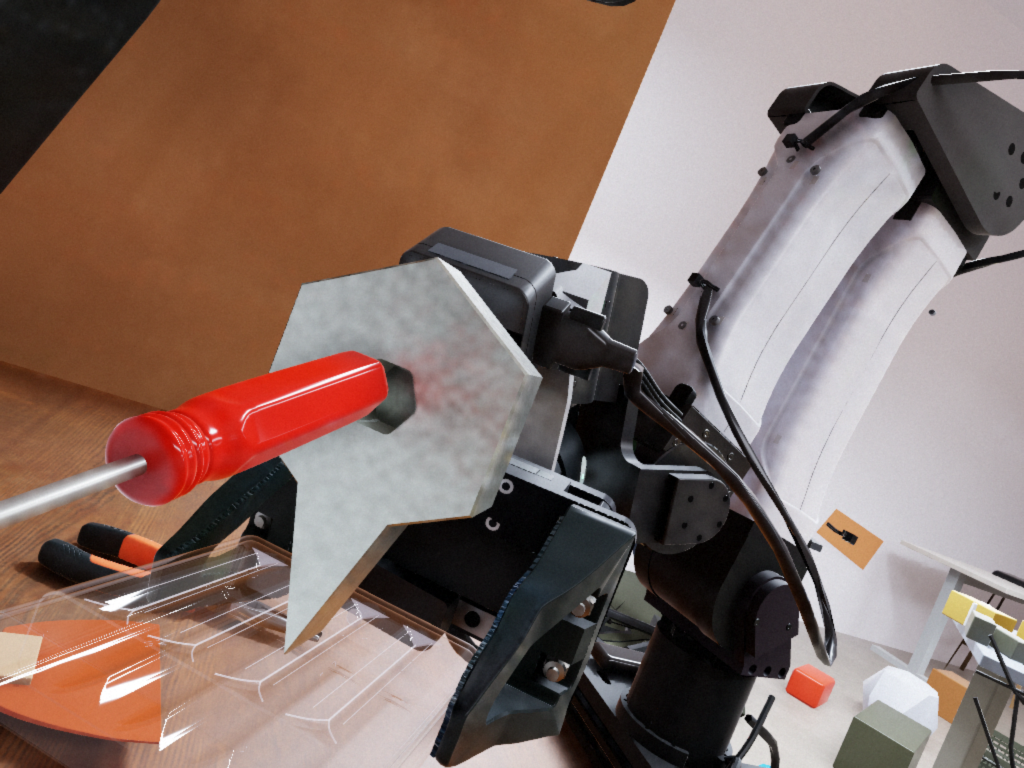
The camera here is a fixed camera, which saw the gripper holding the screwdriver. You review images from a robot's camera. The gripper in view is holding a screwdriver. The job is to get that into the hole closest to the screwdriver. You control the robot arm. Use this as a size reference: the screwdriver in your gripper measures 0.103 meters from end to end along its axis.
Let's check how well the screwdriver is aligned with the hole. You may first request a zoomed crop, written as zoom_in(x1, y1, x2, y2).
zoom_in(200, 240, 510, 550)
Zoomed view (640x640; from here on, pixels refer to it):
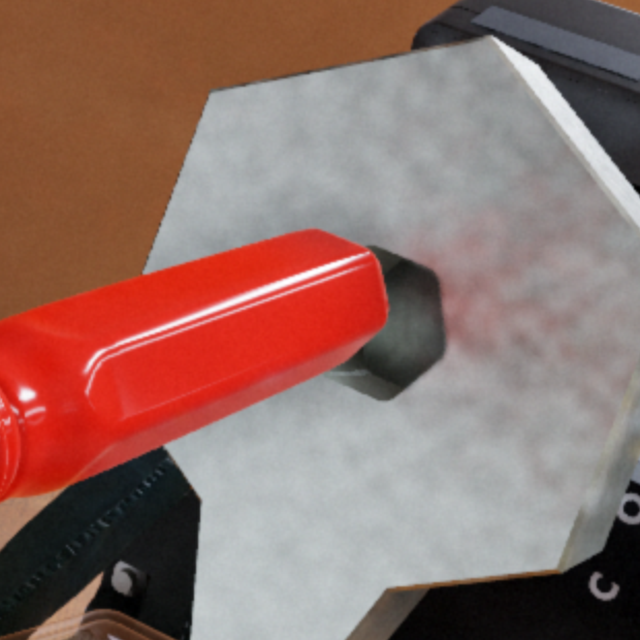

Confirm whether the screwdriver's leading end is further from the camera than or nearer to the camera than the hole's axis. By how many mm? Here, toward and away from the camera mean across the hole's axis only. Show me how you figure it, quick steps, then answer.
Leading end at [340, 290], hole at [377, 323]
Gap along the axis ≈ 10.3 mm
Pushed straight in, it lands at [386, 294]
Its miss has a component of 7.2 px nearer to the camera
Scale that way ≈ 10.06 px/mm
Offset = 7.2 / 10.06 = 0.7 mm
Final answer: 0.7 mm nearer

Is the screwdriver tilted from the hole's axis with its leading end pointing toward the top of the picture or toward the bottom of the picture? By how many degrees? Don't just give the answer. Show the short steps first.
Leading end at [340, 290]
30 mm back along its center line: [129, 367]
If it were straight, that would be at [151, 274]
The difference has a component of 95.1 px toward the bottom of the picture
At about 14.96 px/mm, that's 95.1 / 14.96 = 6.4 mm
Its tail end leans asin(6.4 / 30) = 12° that way, so its leading end points toward the top of the picture
Final answer: 12 deg up

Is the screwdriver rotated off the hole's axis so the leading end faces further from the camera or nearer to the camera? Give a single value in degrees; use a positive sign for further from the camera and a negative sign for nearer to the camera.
-3

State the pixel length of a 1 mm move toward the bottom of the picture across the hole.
10.7

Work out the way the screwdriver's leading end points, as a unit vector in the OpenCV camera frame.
[0.28, -0.18, 0.94]

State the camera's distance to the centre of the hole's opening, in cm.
14.0 cm

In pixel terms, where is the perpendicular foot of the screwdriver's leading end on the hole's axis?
[330, 321]
